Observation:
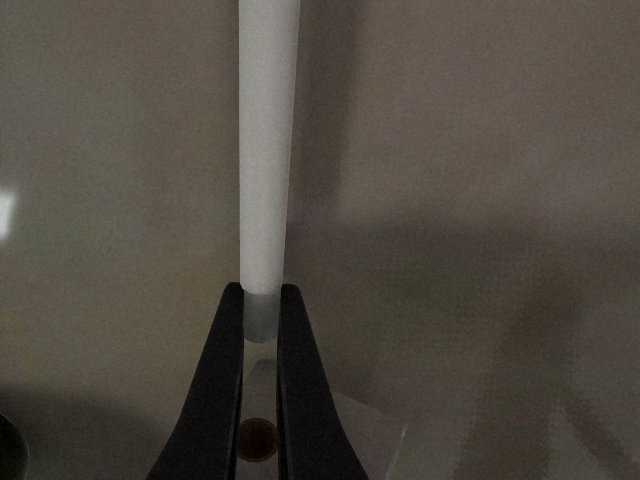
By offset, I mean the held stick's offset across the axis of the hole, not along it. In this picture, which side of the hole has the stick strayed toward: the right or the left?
It has strayed toward the right.
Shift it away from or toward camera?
Toward
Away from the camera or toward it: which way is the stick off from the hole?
away
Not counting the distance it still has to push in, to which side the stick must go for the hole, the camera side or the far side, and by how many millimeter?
To the camera side, 3 mm.
